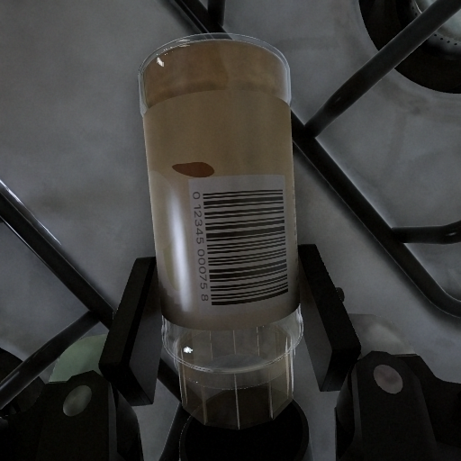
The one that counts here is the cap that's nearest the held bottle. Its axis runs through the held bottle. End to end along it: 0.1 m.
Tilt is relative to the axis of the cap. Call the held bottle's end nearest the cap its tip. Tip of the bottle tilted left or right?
Left
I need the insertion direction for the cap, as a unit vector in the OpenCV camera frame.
[0.16, 0.98, 0.08]
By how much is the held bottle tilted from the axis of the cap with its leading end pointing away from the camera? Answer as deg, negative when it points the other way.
1
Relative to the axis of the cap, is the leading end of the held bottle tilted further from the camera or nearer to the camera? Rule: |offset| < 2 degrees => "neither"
neither
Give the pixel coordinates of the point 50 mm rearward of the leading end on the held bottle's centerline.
x=226, y=236
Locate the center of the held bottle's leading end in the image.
x=236, y=383
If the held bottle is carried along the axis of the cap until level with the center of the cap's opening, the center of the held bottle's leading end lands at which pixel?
x=244, y=426
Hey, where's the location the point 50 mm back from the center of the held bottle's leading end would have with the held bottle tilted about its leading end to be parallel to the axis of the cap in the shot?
x=211, y=238
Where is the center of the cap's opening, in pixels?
x=243, y=426
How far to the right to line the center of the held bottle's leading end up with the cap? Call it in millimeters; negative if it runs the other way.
-0.4
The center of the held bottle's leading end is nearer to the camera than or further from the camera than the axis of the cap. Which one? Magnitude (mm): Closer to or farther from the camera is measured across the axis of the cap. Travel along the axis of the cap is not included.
Further, 0.1 mm
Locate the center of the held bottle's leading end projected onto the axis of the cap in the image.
x=235, y=384
